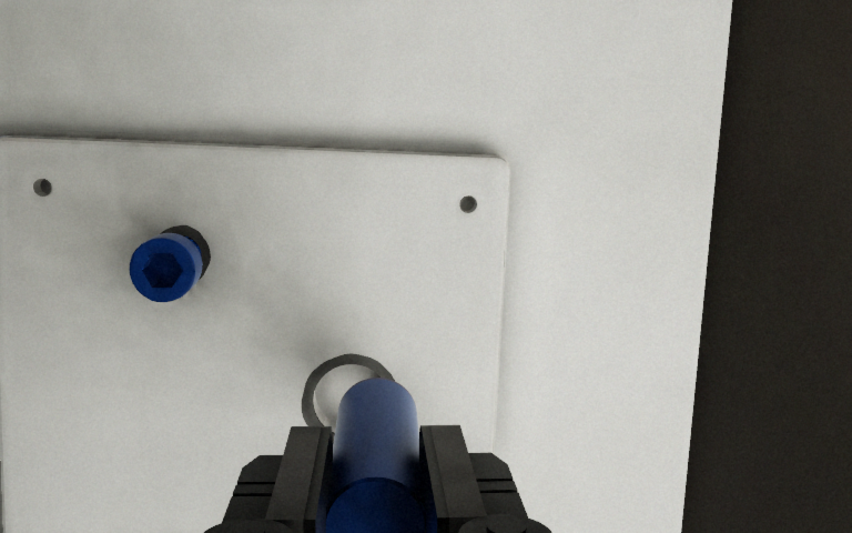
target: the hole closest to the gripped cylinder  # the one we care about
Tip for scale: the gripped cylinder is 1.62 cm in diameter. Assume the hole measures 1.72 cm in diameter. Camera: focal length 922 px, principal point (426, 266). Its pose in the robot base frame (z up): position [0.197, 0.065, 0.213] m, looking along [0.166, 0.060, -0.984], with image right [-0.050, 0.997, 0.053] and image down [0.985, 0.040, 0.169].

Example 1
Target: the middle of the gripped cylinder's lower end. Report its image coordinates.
(377, 414)
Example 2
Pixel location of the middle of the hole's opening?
(351, 401)
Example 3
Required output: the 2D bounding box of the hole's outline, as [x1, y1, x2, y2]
[313, 364, 389, 438]
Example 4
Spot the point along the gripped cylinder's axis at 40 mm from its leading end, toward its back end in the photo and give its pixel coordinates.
(375, 501)
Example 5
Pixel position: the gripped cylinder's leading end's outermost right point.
(416, 415)
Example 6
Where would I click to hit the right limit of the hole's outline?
(390, 402)
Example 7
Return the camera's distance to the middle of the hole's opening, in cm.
20.8 cm
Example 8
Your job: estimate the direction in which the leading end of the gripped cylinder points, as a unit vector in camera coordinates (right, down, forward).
[-0.04, -0.20, 0.98]
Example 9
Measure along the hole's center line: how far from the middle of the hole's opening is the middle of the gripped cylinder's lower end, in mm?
16.2 mm
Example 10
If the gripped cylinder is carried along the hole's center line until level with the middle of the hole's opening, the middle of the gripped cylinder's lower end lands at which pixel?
(377, 390)
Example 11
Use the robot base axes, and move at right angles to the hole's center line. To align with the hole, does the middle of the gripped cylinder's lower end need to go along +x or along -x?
+x
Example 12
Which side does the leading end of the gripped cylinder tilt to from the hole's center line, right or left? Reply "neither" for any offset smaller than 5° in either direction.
neither
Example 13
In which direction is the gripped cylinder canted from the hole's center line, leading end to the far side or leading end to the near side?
Near side
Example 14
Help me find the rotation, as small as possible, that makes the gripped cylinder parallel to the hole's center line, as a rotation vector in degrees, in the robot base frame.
[0, -2, 0]
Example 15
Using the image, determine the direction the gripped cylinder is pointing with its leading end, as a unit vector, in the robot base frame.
[-0.03, 0.01, -1.00]
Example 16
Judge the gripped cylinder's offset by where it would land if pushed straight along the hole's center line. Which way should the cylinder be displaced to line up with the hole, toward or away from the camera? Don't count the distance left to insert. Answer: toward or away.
away
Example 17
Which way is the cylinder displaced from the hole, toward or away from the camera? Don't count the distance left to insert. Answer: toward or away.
toward
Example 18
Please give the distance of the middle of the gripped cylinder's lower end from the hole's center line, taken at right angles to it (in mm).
6.2 mm
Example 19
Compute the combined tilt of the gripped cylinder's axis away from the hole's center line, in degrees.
2°
